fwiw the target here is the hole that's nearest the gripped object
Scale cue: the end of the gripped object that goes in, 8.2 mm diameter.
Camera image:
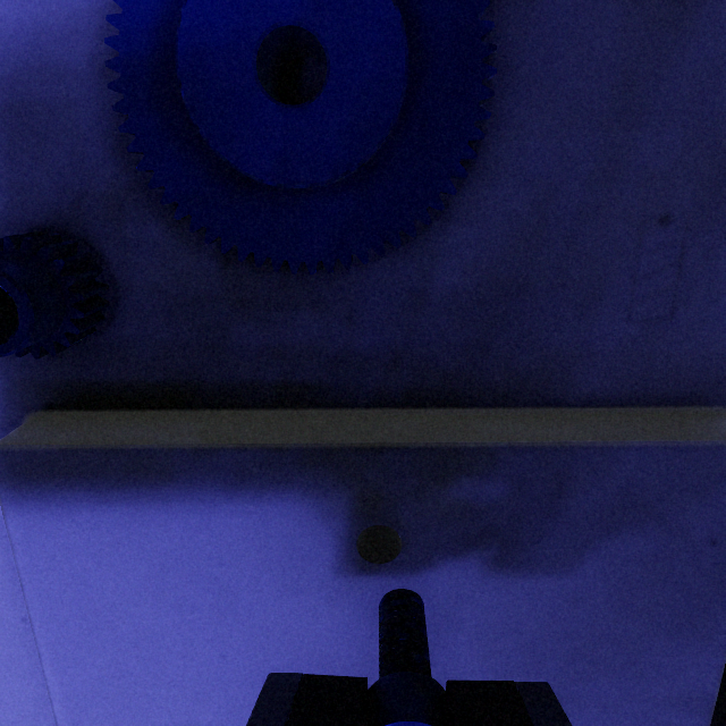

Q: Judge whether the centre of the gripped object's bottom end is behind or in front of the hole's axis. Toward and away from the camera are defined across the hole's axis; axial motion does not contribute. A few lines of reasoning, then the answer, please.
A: Leading end at (401, 604), hole at (379, 545)
Gap along the axis ≈ 11.5 mm
Pushed straight in, it lands at (398, 563)
Its miss has a component of 19.1 px away from the viewer
Scale that way ≈ 4.16 px/mm
Offset = 19.1 / 4.16 = 4.6 mm
So: Behind
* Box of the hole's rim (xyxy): [357, 526, 401, 563]
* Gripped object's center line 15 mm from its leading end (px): (404, 674)
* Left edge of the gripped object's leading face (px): (378, 604)
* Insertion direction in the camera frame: [0.01, -0.31, 0.95]
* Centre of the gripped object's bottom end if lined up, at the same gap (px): (380, 584)
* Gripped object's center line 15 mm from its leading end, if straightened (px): (406, 674)
